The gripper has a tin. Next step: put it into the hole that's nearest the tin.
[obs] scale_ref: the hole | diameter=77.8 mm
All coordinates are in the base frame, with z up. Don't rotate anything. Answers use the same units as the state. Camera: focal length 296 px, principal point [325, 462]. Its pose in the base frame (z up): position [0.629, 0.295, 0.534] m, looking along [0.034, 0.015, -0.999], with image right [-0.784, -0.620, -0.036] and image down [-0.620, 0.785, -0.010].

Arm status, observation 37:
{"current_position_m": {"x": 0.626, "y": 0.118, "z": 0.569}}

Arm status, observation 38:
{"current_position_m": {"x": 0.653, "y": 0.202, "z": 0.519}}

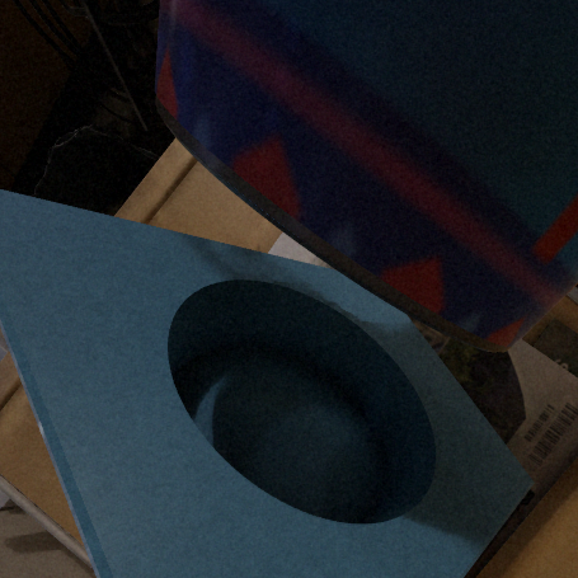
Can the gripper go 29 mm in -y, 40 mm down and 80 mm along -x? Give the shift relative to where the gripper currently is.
{"x": -0.080, "y": -0.029, "z": -0.040}
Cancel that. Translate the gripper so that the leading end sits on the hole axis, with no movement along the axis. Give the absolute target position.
{"x": 0.640, "y": 0.205, "z": 0.520}
